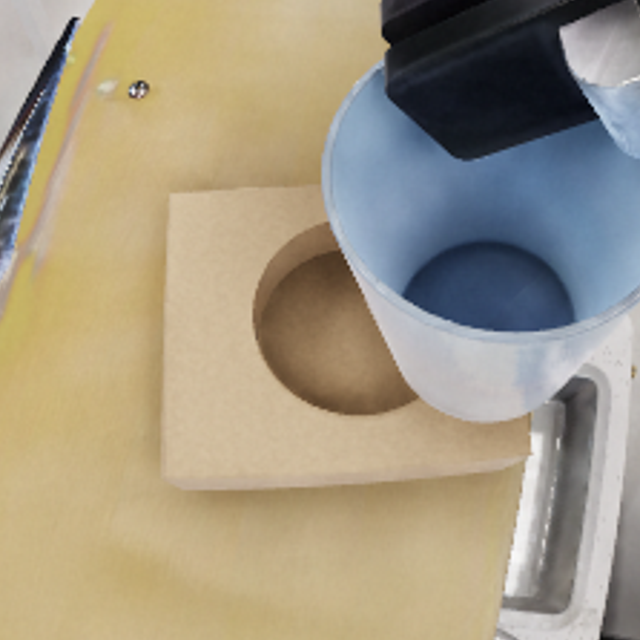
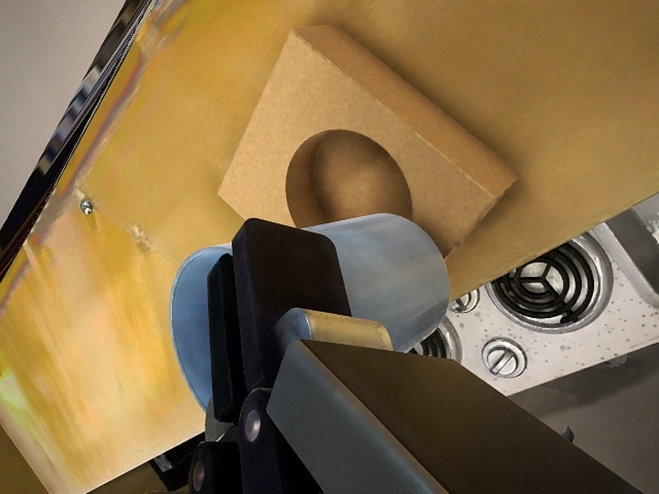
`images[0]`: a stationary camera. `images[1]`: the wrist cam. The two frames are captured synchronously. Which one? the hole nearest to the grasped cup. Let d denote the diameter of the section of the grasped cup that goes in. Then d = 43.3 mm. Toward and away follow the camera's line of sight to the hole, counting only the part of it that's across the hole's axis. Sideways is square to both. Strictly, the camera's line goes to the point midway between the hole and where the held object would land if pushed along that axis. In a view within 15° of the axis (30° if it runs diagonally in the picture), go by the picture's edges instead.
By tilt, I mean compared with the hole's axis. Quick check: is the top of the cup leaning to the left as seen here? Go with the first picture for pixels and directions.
Yes.
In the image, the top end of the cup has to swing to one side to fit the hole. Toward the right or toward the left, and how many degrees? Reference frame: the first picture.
Toward the right, 10°
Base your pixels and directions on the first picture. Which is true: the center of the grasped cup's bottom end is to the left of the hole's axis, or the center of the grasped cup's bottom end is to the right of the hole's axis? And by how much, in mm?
27.2 mm right
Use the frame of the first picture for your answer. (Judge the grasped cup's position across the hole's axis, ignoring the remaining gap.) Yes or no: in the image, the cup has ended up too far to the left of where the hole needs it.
No
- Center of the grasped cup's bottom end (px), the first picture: (485, 327)
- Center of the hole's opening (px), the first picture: (357, 311)
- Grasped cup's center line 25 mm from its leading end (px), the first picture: (492, 282)
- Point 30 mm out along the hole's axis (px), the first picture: (367, 251)
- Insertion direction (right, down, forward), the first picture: [0.05, 0.44, 0.90]
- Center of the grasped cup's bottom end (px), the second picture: (391, 278)
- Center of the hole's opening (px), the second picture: (345, 202)
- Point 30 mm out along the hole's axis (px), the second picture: (290, 234)
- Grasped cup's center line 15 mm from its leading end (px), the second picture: (362, 291)
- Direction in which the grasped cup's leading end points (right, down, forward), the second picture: [0.65, -0.21, 0.73]
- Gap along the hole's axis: 4.0 mm
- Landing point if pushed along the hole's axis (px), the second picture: (397, 273)
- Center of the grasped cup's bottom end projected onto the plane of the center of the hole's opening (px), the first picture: (481, 333)
